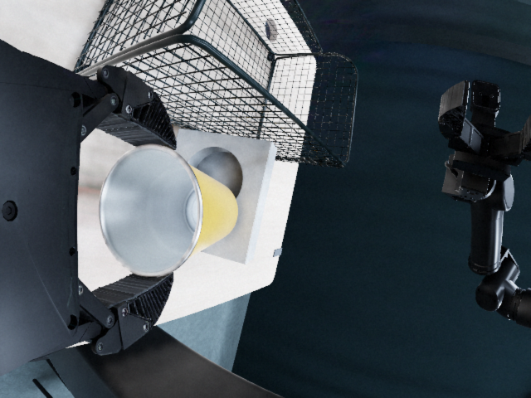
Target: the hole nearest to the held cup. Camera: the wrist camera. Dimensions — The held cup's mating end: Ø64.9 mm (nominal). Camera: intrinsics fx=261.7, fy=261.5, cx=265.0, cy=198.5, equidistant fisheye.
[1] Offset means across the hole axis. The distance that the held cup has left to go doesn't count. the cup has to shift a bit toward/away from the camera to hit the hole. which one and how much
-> away, 5.8 mm
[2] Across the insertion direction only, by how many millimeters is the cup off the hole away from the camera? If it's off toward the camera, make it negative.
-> -5.8 mm
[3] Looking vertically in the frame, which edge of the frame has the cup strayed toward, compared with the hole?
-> The bottom edge
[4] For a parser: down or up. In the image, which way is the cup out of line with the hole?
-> down
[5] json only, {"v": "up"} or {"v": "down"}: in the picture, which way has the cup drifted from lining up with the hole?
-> {"v": "down"}
